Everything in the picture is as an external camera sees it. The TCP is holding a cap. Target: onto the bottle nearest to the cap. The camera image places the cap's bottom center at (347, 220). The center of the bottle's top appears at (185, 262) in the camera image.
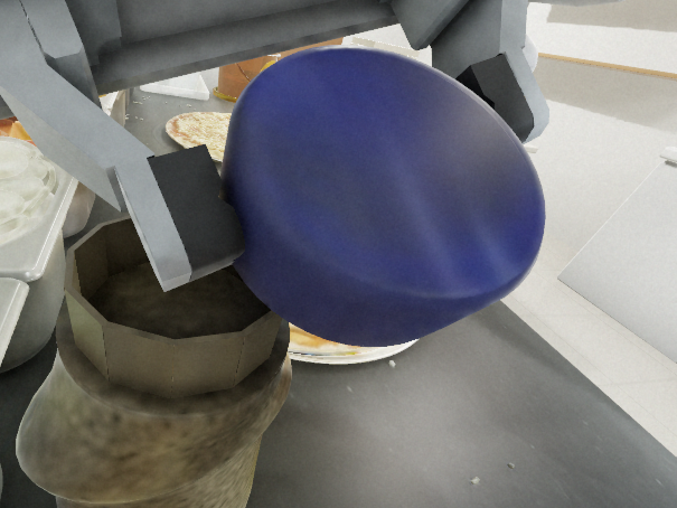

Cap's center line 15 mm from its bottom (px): (382, 171)
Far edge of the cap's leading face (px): (361, 131)
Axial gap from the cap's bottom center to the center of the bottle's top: 16 mm
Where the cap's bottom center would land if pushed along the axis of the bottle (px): (325, 276)
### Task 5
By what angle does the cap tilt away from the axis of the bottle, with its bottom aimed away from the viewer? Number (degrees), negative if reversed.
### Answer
27
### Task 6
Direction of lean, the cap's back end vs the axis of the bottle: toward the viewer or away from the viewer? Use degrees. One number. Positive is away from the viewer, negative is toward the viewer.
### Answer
-27
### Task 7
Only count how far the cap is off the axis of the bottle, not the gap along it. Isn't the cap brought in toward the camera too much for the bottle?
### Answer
No
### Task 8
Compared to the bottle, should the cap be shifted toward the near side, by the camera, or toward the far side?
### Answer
Toward the near side, 7 mm.
